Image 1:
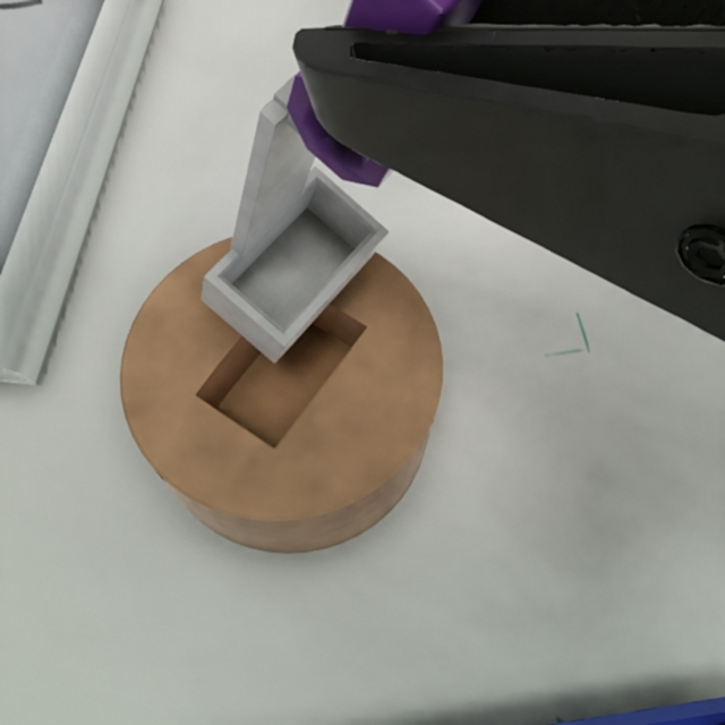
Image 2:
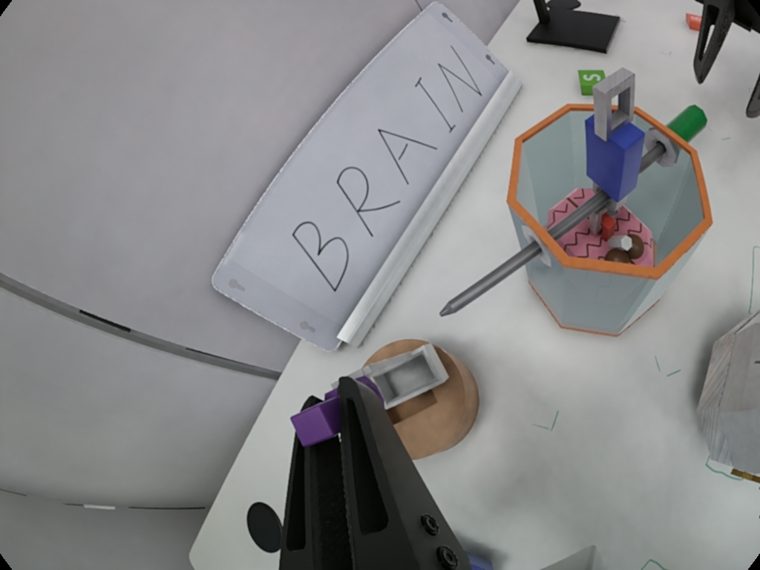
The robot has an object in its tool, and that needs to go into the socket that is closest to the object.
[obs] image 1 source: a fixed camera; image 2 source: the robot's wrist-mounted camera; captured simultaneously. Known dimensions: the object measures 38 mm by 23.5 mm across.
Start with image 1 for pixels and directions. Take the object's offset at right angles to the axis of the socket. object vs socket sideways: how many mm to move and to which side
5.1 mm, left

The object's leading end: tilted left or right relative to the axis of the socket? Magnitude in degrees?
left, 11 degrees

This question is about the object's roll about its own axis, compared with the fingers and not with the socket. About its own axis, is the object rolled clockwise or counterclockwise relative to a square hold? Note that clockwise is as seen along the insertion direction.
clockwise

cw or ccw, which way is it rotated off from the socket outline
cw

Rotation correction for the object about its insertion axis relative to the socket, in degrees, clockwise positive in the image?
-3

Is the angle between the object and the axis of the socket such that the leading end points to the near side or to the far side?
far side

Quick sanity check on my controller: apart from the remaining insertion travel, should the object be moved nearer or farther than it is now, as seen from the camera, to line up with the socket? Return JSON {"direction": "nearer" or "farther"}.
{"direction": "nearer"}
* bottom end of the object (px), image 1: (289, 276)
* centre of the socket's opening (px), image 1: (282, 359)
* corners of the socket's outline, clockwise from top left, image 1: (289, 279), (367, 326), (274, 448), (193, 394)
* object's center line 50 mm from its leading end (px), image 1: (332, 183)
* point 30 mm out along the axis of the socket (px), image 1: (270, 298)
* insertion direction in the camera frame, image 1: [-0.01, 0.42, 0.91]
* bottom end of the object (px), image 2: (412, 374)
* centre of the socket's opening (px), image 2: (403, 399)
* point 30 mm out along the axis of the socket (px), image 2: (380, 396)
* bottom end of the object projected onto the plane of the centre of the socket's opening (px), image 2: (419, 375)
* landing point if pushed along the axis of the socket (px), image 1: (292, 296)
